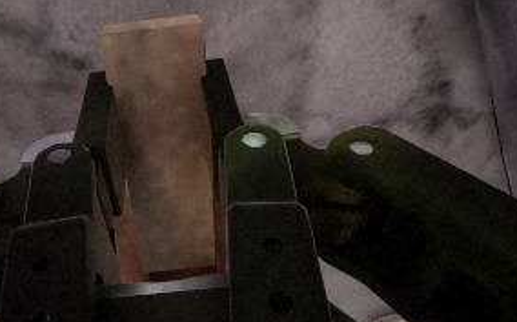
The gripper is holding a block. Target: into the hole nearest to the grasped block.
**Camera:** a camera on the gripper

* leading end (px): [178, 256]
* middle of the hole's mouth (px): [180, 266]
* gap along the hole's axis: 8.4 mm
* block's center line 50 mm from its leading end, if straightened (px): [164, 141]
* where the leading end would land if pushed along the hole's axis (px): [180, 270]

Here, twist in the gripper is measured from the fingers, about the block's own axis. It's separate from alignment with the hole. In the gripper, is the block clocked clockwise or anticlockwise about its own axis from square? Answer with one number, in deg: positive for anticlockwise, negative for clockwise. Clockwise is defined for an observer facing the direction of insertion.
0.8

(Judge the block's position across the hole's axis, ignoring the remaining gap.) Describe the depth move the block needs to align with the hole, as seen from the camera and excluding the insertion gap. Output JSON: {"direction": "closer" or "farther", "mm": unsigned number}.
{"direction": "farther", "mm": 1.7}

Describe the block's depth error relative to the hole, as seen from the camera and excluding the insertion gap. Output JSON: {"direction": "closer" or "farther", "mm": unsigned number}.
{"direction": "closer", "mm": 1.7}

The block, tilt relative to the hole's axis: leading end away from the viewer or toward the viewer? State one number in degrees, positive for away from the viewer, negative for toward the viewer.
-12.7

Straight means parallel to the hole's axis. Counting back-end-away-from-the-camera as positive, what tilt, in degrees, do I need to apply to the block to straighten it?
-12.7 degrees

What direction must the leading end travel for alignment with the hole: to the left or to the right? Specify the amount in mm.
right, 0.3 mm

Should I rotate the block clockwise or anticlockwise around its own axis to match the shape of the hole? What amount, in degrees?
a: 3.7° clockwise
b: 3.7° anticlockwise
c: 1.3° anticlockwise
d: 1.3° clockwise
a
